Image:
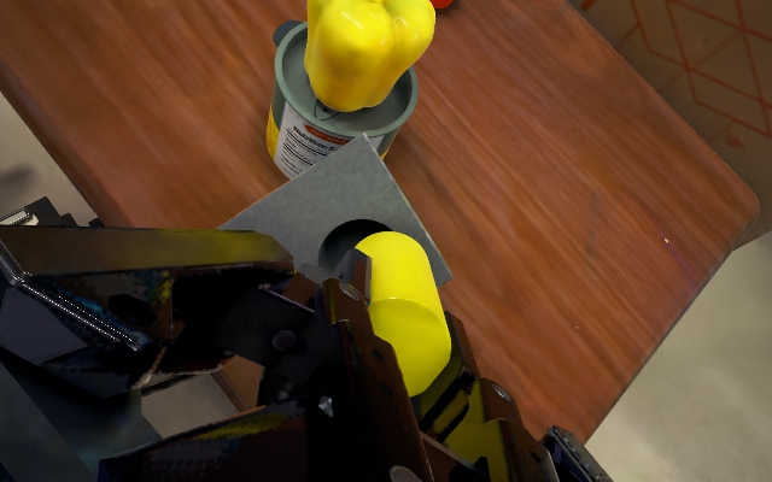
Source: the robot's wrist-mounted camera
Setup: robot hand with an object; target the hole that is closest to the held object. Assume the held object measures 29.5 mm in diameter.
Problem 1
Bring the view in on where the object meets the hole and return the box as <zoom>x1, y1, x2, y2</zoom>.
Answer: <zoom>270, 130, 550, 410</zoom>
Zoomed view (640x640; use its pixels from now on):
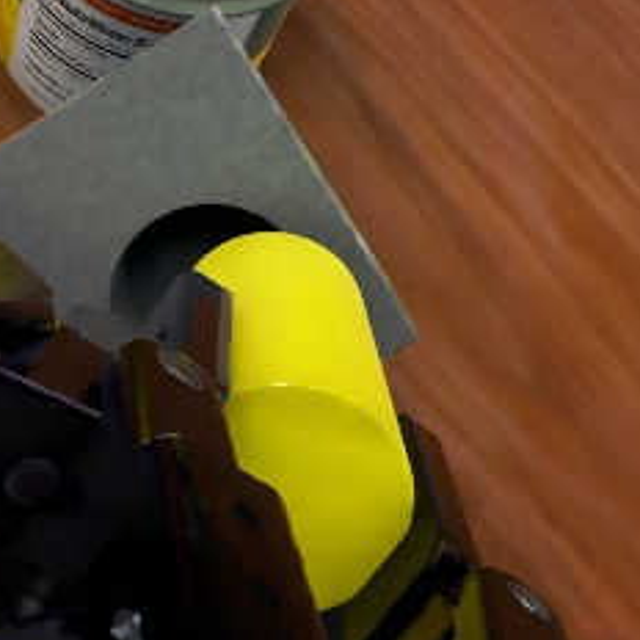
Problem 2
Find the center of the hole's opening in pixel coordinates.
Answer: (210, 303)
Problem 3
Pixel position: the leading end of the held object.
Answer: (269, 321)
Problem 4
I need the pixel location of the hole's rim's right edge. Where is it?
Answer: (312, 302)
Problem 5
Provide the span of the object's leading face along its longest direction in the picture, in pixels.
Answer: 190 px
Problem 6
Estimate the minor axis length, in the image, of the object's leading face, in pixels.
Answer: 176 px
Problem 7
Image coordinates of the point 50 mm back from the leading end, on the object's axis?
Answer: (280, 471)
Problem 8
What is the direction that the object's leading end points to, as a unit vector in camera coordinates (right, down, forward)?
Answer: [-0.02, -0.30, 0.95]
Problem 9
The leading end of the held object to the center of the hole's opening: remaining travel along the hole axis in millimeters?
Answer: Unclear when looking along the axis: probably 0 to 10 mm. A look from the side would settle it.
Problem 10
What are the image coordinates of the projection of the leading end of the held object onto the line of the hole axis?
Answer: (210, 308)
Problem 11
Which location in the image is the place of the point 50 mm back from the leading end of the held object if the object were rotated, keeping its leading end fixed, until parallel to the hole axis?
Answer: (283, 437)
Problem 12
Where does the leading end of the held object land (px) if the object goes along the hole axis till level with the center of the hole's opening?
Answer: (268, 316)
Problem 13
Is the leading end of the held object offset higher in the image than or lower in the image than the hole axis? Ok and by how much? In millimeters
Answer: Lower, 2.3 mm
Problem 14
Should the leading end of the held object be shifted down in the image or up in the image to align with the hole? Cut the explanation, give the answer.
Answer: Up
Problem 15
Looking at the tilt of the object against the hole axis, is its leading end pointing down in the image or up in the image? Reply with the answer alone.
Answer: Up
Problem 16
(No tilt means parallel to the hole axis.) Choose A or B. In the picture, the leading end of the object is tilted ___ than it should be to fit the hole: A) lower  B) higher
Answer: B
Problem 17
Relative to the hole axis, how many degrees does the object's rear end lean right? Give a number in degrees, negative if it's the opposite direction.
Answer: 0
